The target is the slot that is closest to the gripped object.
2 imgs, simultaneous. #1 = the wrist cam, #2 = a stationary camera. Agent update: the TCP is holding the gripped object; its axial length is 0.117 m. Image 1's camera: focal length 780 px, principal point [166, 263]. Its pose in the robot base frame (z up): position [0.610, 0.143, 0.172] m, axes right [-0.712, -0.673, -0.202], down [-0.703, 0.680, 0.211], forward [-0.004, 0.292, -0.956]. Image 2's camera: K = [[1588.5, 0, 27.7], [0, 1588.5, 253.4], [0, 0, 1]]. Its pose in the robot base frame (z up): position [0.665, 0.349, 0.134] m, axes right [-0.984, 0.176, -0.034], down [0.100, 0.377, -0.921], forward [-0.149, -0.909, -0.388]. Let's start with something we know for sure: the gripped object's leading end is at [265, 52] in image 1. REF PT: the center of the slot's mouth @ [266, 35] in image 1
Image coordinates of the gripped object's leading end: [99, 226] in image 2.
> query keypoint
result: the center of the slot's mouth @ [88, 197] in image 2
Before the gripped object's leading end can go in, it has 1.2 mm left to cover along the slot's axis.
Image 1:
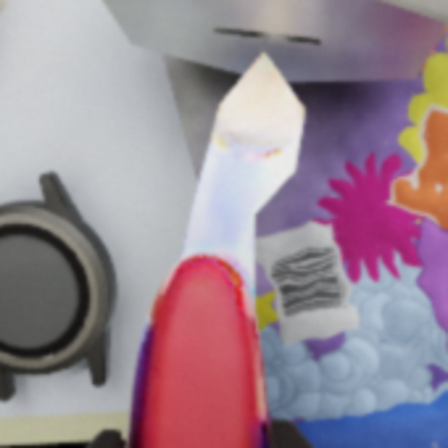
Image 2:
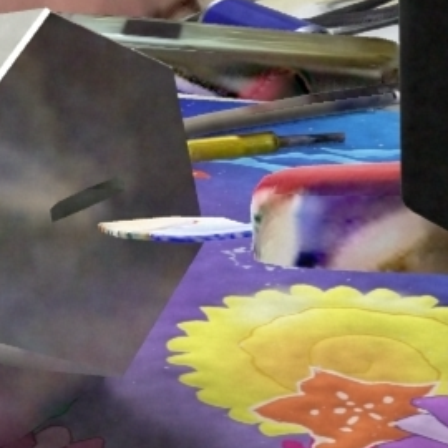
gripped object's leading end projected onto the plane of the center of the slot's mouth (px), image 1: [266, 44]
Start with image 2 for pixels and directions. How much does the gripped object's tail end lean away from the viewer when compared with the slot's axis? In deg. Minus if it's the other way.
4
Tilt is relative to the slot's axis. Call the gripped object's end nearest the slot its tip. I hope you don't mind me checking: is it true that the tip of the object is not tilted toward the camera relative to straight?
No
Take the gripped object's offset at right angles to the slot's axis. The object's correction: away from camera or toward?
Toward the camera.
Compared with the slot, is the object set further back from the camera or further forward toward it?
Further back
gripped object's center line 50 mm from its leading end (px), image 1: [234, 382]
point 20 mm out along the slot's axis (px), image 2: [197, 195]
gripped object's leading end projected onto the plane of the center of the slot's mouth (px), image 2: [93, 226]
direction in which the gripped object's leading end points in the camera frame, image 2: [-0.75, -0.01, 0.66]
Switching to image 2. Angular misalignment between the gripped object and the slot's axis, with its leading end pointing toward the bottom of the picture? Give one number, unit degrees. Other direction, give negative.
0
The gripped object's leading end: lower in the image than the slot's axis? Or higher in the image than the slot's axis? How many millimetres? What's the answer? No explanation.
lower, 4 mm
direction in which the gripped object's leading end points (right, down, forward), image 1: [0.09, -1.00, -0.01]
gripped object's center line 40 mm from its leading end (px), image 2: [349, 226]
